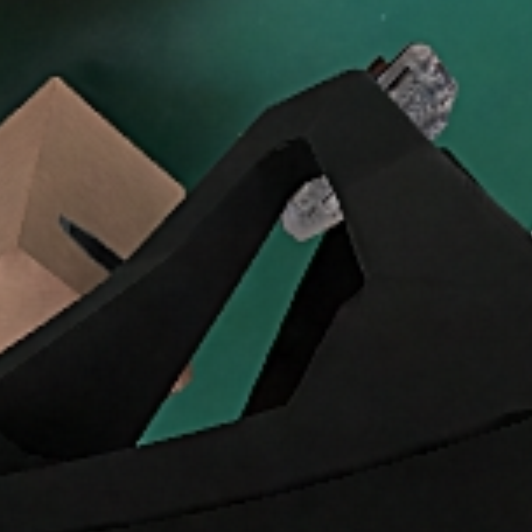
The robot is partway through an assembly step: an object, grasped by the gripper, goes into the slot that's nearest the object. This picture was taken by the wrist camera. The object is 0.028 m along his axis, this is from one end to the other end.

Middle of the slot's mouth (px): (116, 265)
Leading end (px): (287, 232)
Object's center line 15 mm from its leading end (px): (370, 142)
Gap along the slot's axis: 15.8 mm
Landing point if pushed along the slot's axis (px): (195, 305)
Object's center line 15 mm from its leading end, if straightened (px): (379, 155)
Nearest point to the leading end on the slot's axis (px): (211, 186)

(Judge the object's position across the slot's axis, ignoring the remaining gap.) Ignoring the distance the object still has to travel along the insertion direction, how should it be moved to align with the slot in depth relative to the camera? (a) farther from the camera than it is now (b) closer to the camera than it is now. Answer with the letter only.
b

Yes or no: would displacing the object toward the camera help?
Yes

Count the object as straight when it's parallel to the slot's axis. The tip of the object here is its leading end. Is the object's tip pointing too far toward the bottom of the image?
Yes

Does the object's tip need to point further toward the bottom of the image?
No

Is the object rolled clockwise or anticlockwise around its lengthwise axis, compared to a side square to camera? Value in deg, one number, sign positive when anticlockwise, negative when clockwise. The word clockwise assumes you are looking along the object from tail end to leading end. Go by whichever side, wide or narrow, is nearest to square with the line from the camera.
30

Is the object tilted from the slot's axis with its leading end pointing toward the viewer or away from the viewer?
Toward

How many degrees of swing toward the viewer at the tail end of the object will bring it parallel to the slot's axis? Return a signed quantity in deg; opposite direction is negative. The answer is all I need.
11

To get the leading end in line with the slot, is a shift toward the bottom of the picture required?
No
